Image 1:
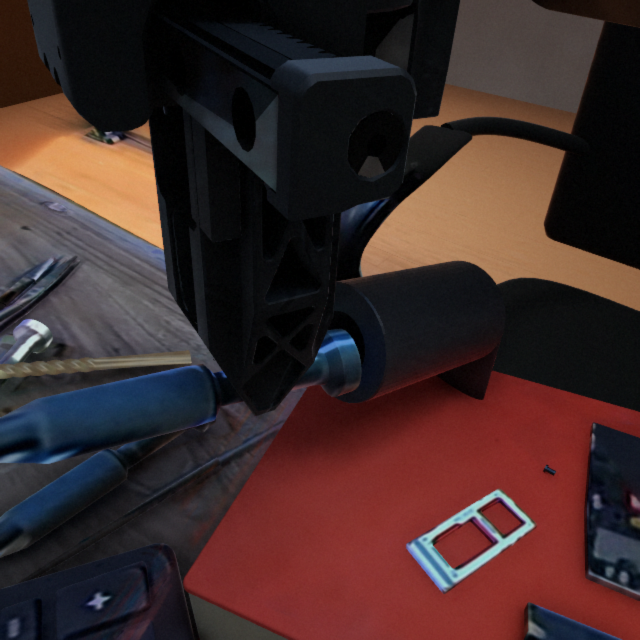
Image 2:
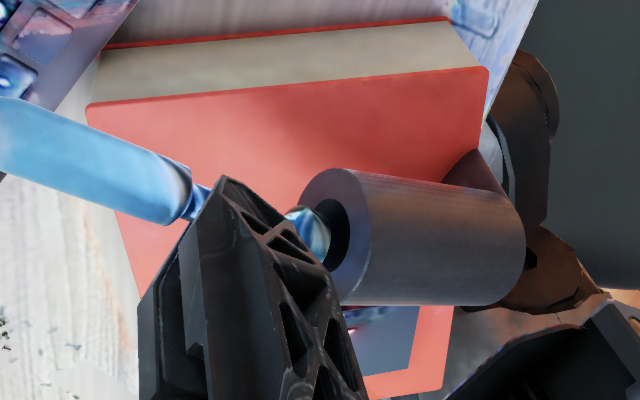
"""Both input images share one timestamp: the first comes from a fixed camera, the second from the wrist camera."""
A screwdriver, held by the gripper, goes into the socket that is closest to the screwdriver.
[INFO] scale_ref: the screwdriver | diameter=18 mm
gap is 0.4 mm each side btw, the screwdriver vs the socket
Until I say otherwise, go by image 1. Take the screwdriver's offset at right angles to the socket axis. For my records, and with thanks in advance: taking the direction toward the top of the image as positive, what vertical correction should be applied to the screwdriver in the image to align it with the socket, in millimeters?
+4.5 mm
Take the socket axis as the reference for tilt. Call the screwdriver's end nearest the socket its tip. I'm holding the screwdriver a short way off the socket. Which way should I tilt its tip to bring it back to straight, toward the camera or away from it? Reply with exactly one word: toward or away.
away
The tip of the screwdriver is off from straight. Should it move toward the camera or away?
away
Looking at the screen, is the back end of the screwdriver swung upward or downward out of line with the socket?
upward
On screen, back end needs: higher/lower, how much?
Lower, 3°
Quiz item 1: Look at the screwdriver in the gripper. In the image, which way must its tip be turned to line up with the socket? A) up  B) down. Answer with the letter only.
A
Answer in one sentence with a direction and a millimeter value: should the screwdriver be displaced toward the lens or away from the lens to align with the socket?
It should be displaced 2.8 mm away from the lens.
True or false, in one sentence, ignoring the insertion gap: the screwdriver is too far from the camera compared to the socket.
False, it is not too far from the camera.
